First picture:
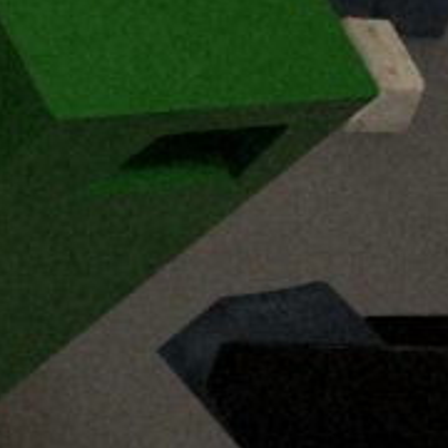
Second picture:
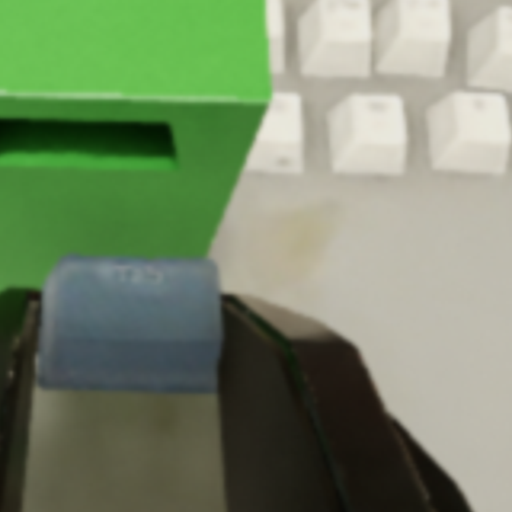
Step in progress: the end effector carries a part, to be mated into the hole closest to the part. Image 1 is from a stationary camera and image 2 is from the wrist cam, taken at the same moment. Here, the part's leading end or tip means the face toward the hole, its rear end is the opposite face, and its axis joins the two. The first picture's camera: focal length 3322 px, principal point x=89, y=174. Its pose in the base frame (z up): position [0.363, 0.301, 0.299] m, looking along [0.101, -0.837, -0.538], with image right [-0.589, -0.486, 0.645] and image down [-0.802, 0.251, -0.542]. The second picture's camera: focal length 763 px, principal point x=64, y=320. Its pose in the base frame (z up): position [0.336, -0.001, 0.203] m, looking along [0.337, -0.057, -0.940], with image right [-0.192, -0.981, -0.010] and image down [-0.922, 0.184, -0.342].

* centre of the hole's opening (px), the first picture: x=192, y=159
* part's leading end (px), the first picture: x=246, y=309
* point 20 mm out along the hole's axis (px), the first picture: x=278, y=312
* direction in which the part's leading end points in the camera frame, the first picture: [-0.59, -0.71, 0.38]
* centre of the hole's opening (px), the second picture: x=78, y=145
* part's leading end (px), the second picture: x=135, y=268
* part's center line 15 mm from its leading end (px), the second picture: x=137, y=357
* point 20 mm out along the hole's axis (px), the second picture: x=74, y=273
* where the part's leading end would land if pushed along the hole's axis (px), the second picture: x=135, y=179
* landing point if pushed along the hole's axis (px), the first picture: x=184, y=198

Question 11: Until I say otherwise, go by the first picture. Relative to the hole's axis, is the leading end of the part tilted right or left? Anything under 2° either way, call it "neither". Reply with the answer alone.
left

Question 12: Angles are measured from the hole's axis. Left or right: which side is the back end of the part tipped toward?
Right

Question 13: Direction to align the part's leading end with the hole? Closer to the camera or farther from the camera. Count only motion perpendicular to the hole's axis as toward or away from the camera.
closer

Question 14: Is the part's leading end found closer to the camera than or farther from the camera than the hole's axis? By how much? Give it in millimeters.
farther, 12.4 mm

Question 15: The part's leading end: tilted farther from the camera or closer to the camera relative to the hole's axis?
farther

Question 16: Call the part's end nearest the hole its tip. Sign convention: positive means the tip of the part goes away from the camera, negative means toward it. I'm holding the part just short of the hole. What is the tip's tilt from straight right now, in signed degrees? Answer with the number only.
6

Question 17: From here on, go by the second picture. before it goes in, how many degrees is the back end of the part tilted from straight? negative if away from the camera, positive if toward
+12°
